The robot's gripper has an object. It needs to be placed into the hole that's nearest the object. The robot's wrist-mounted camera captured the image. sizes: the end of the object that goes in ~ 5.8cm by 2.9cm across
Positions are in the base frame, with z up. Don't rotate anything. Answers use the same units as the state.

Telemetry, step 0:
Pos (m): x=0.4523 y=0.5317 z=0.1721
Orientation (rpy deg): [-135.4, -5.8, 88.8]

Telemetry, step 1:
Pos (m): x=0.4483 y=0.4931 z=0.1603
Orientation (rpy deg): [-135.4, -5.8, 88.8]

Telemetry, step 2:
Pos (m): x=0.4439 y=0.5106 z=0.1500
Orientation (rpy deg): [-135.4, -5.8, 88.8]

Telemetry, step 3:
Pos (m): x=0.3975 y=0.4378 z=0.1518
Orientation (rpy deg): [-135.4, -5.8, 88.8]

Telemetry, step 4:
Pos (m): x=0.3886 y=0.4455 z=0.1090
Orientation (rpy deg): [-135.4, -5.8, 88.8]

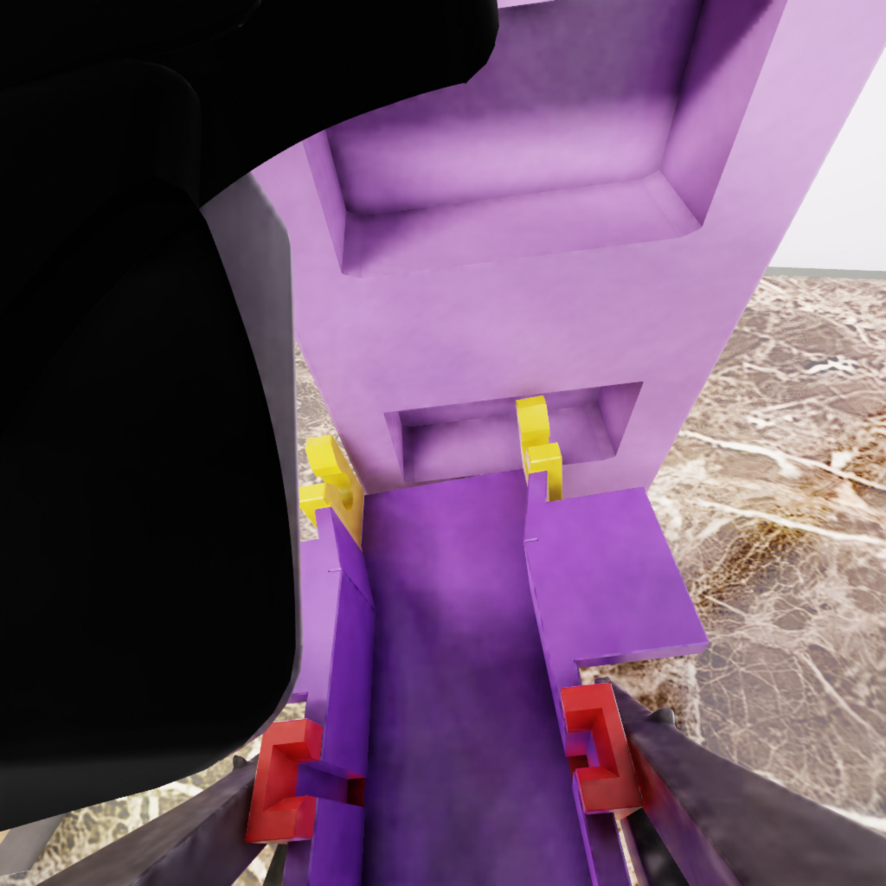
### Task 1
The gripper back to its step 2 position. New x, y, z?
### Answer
x=0.4439 y=0.5106 z=0.1500
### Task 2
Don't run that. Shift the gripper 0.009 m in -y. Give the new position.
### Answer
x=0.3886 y=0.4365 z=0.1090
